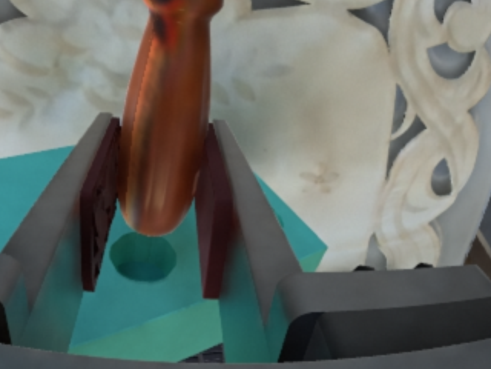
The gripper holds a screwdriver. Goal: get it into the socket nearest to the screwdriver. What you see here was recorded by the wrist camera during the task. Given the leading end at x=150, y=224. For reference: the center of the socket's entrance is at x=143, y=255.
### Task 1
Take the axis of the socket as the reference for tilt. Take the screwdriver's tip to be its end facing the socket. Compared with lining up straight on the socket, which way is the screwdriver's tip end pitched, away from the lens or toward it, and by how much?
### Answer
Toward the lens, 2.8°

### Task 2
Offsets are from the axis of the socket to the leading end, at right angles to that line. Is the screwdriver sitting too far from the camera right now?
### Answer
No

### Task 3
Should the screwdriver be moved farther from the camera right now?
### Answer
Yes

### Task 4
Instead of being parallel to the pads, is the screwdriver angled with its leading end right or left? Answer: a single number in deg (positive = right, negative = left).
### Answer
-4.0
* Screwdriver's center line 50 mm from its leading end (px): x=176, y=43
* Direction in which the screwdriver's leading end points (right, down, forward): [-0.12, 0.86, 0.50]
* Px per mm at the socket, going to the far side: 2.3
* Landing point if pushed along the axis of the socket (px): x=141, y=282
